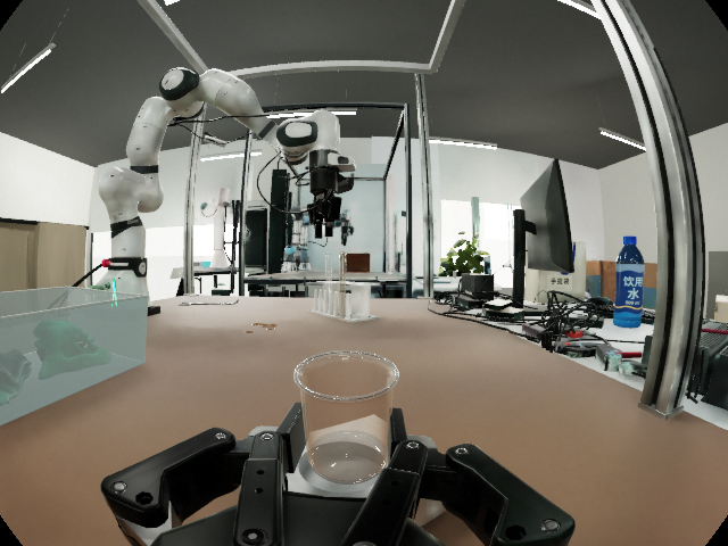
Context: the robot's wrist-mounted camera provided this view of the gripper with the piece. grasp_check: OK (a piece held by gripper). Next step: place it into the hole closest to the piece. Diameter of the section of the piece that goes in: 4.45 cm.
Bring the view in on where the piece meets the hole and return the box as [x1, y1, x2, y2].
[240, 330, 450, 540]
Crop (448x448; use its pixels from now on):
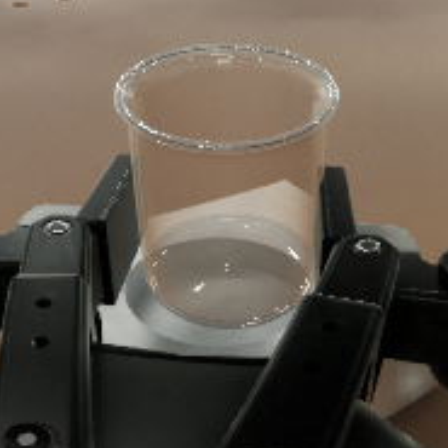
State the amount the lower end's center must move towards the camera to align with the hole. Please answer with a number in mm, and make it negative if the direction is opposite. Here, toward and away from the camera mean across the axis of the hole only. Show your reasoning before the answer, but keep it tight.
Lower end at (230, 275), hole at (218, 286)
Gap along the axis ≈ 3.2 mm
Pushed straight in, it lands at (230, 285)
Its miss has a component of 1.0 px farther from the camera
Scale that way ≈ 2.17 px/mm
Offset = 1.0 / 2.17 = 0.5 mm
So: 0.5
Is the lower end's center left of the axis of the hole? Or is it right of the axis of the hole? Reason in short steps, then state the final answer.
Lower end at (230, 275), hole at (218, 286)
Gap along the axis ≈ 3.2 mm
Pushed straight in, it lands at (230, 285)
Its miss has a component of 12.3 px right
Scale that way ≈ 3.8 px/mm
Offset = 12.3 / 3.8 = 3.2 mm
So: right
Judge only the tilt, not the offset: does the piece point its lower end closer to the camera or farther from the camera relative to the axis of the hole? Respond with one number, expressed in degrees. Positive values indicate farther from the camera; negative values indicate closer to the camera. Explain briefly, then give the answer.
Lower end at (230, 275)
50 mm back along its center line: (226, 120)
If it were straight, that would be at (228, 107)
The difference has a component of 10.9 px closer to the camera
At about 1.61 px/mm, that's 10.9 / 1.61 = 6.8 mm
Its upper end leans asin(6.8 / 50) = 8° that way, so its lower end points farther from the camera
So: 8
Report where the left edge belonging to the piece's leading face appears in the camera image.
(150, 275)
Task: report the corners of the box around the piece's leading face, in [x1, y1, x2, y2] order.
[150, 227, 310, 333]
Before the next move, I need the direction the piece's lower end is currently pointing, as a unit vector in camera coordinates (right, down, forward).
[-0.01, 0.99, 0.16]
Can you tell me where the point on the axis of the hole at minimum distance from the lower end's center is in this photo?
(217, 277)
